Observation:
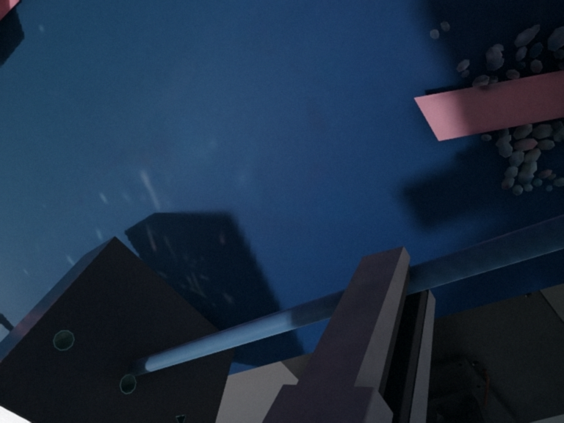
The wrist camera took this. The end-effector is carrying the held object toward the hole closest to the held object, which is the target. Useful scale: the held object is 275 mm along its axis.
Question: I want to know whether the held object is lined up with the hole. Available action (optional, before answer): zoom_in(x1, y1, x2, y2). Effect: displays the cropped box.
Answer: zoom_in(90, 323, 190, 423)
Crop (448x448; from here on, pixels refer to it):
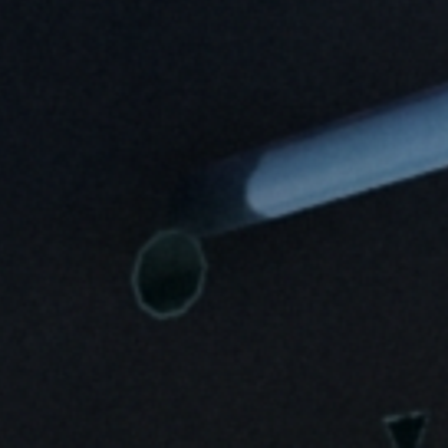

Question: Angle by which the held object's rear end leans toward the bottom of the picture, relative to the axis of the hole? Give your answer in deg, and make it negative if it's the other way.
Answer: 1

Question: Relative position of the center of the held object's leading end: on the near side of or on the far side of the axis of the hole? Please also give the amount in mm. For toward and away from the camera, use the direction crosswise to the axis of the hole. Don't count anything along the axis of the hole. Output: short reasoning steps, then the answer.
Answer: Leading end at (198, 203), hole at (170, 273)
Gap along the axis ≈ 2.7 mm
Pushed straight in, it lands at (183, 208)
Its miss has a component of 21.4 px to the far side
Scale that way ≈ 8.78 px/mm
Offset = 21.4 / 8.78 = 2.4 mm
Answer: far side, 2.4 mm

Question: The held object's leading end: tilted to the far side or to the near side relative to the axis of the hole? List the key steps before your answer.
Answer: If it were straight, the held object would be seen about 36° from end-on
It's seen about 31° from end-on
Its rear end leans 36 - 31 = 5° to the near side, so its leading end points to the far side
Answer: far side

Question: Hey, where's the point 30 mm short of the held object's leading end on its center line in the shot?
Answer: (370, 148)

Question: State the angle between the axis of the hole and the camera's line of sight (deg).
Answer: 35°

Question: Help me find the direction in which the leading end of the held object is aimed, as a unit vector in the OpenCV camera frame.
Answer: [-0.78, 0.41, 0.47]

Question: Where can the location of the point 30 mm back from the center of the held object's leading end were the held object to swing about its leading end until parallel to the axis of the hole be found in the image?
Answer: (390, 139)
